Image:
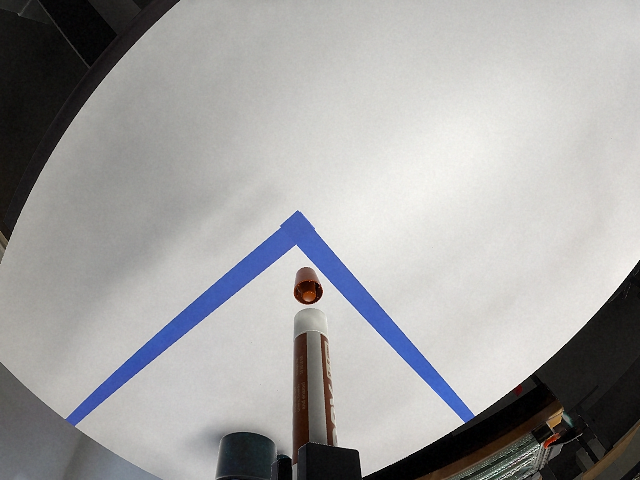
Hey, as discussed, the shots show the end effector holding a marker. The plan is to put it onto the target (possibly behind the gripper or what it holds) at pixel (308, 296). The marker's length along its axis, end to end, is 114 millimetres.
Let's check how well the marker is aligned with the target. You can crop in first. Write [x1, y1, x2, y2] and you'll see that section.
[250, 260, 390, 400]
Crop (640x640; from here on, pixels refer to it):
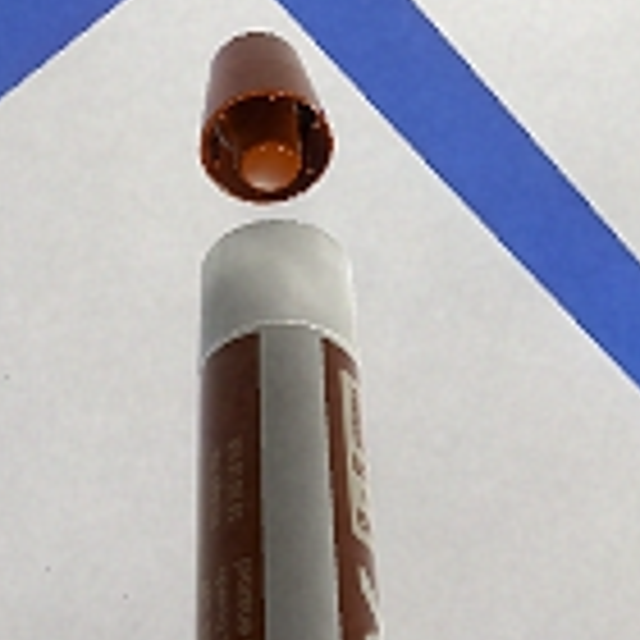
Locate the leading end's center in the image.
(276, 273)
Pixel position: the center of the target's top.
(269, 168)
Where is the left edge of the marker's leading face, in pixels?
(201, 278)
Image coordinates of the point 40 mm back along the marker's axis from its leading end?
(285, 553)
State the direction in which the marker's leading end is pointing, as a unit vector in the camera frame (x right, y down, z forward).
[-0.04, -0.50, 0.87]
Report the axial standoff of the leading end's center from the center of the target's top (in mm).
31.4 mm
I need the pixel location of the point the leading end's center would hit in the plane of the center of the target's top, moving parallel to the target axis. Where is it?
(258, 138)
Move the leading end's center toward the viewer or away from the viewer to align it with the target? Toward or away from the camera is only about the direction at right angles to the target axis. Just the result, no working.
Away
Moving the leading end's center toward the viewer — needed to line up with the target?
No
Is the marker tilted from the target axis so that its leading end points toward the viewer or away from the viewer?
Toward
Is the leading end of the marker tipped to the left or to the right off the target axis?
Right
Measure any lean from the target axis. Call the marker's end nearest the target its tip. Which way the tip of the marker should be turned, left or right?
It should be turned to the left.
